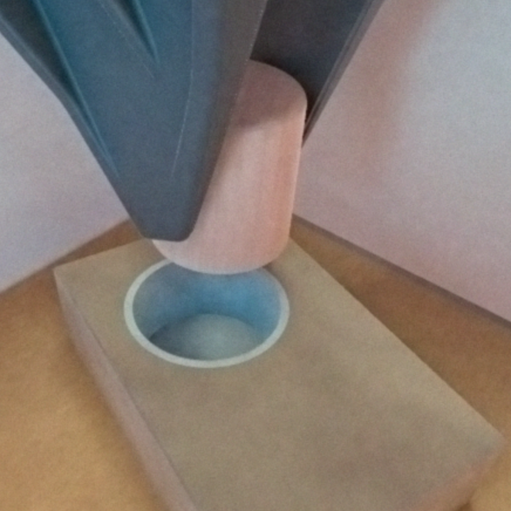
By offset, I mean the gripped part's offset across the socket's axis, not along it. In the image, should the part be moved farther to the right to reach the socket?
No
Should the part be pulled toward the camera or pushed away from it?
pulled
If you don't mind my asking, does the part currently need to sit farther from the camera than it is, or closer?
closer
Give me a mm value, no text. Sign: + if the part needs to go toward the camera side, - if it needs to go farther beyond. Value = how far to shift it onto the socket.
11.3
